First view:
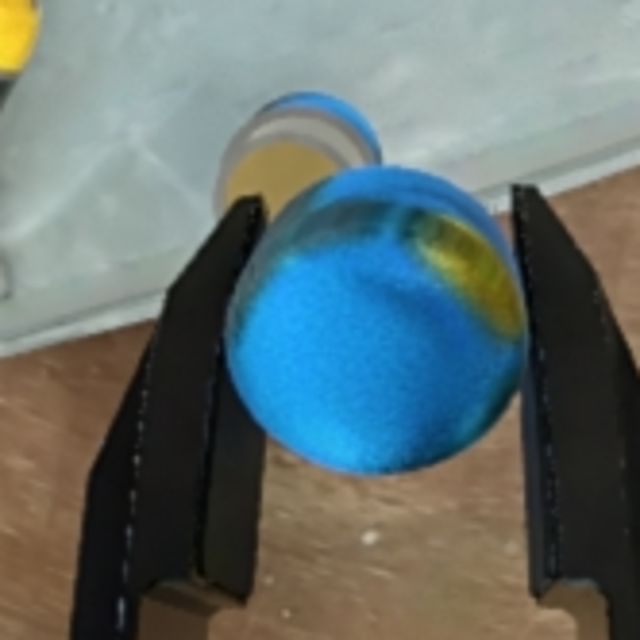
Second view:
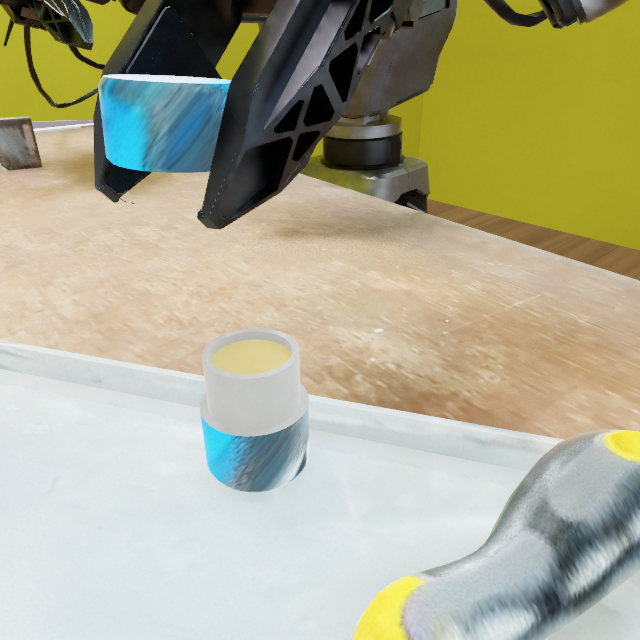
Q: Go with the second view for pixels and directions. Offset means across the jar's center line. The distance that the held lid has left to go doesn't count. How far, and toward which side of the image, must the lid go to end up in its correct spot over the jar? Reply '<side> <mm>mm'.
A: right 13.9mm
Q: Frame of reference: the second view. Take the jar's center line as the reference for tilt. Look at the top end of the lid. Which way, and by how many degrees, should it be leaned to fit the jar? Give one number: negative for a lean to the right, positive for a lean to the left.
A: +4°
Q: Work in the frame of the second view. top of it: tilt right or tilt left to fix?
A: left
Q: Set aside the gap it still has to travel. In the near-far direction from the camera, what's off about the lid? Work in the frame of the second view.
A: It's too far from the camera.
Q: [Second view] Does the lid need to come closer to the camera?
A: Yes.
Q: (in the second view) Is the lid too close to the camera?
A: No.
